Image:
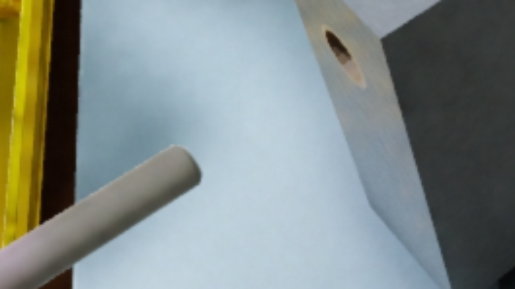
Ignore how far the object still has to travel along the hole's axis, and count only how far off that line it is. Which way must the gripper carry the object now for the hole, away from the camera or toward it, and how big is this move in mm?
Toward the camera, 8.7 mm.
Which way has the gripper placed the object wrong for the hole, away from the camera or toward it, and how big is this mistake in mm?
Away from the camera, 8.7 mm.
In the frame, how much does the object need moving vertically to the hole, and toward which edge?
0.8 mm, toward the top edge
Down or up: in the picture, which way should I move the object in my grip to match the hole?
up
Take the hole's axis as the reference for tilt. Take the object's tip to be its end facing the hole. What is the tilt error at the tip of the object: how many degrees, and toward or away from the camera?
5° away from the camera
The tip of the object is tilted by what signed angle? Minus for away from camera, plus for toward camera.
-5°
